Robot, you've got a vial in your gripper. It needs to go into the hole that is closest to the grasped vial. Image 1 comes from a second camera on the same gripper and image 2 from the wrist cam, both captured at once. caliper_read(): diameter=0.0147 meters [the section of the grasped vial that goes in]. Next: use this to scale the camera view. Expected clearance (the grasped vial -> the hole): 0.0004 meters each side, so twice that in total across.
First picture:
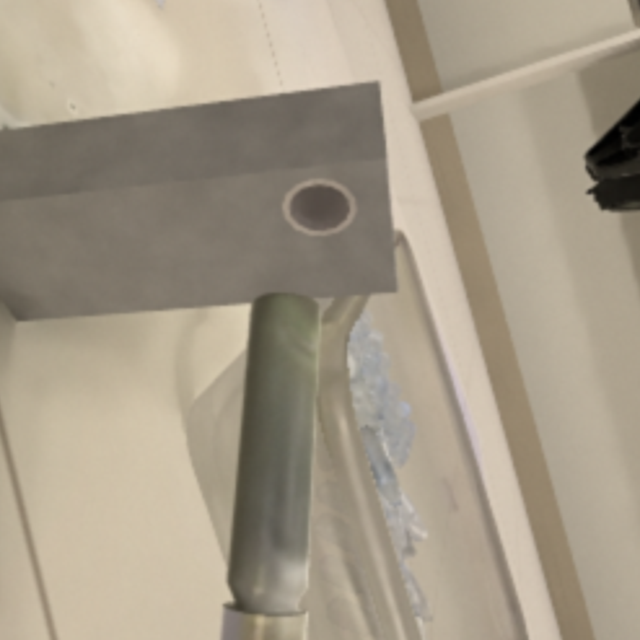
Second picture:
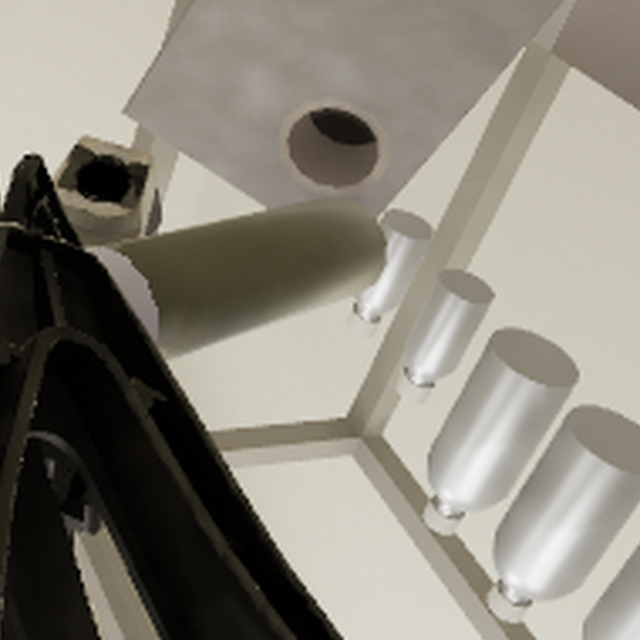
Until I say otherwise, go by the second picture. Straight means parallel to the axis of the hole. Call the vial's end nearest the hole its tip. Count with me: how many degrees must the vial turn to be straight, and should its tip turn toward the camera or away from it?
12 degrees, toward the camera.
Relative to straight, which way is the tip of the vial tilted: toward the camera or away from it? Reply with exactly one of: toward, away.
away
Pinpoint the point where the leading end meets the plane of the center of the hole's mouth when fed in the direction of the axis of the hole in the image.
[380, 143]
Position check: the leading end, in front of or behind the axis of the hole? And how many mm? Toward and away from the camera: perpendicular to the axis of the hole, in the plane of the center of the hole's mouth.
4.1 mm in front
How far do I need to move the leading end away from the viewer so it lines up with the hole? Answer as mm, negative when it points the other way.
4.1
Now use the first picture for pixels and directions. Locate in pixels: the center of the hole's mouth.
[319, 208]
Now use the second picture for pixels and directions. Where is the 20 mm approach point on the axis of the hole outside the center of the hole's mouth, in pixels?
[308, 200]
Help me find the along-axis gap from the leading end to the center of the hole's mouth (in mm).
35.5
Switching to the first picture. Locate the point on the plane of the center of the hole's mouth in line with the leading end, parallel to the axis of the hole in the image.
[293, 193]
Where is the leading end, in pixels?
[286, 301]
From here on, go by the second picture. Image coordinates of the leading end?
[341, 244]
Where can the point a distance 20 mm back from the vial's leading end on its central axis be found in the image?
[269, 265]
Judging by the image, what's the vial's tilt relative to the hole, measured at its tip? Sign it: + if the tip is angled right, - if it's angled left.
22°
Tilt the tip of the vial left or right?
Left
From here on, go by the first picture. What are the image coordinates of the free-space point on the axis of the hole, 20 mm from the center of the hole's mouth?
[318, 265]
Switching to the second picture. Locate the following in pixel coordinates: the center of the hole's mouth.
[332, 148]
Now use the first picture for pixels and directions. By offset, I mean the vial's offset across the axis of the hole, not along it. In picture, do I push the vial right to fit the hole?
Yes
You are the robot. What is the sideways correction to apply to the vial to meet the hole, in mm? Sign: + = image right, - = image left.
+6.5 mm
